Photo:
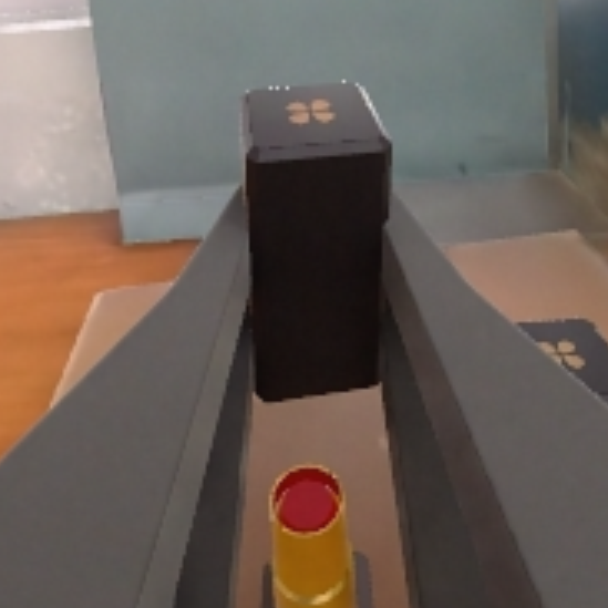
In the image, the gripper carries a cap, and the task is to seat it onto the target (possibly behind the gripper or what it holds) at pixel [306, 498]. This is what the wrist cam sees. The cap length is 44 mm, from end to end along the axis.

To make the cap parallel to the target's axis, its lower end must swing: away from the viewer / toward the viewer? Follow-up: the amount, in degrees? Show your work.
If it were straight, the cap would be seen about 53° from end-on
It's seen about 43° from end-on
Its rear end leans 53 - 43 = 10° toward the viewer, so its lower end points away from the viewer
So: 10 degrees toward
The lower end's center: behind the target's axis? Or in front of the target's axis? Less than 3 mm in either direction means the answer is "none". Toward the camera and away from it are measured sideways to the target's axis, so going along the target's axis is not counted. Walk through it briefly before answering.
Lower end at (311, 339), target at (306, 498)
Gap along the axis ≈ 28.6 mm
Pushed straight on, it lands at (323, 487)
Its miss has a component of 8.6 px away from the viewer
Scale that way ≈ 5.36 px/mm
Offset = 8.6 / 5.36 = 1.6 mm
So: none
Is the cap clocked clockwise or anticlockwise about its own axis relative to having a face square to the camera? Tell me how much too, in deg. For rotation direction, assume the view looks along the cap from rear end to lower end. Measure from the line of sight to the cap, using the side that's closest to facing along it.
8 degrees anticlockwise
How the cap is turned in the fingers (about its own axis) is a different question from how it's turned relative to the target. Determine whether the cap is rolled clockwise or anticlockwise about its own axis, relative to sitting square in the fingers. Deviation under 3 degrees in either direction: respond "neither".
Anticlockwise
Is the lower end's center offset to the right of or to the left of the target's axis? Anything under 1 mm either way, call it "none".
Right
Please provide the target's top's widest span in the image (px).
77
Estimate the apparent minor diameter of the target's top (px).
69
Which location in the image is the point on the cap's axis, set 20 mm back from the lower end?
(311, 243)
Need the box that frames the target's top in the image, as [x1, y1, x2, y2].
[269, 464, 344, 536]
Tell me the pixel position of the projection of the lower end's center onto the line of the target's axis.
(293, 348)
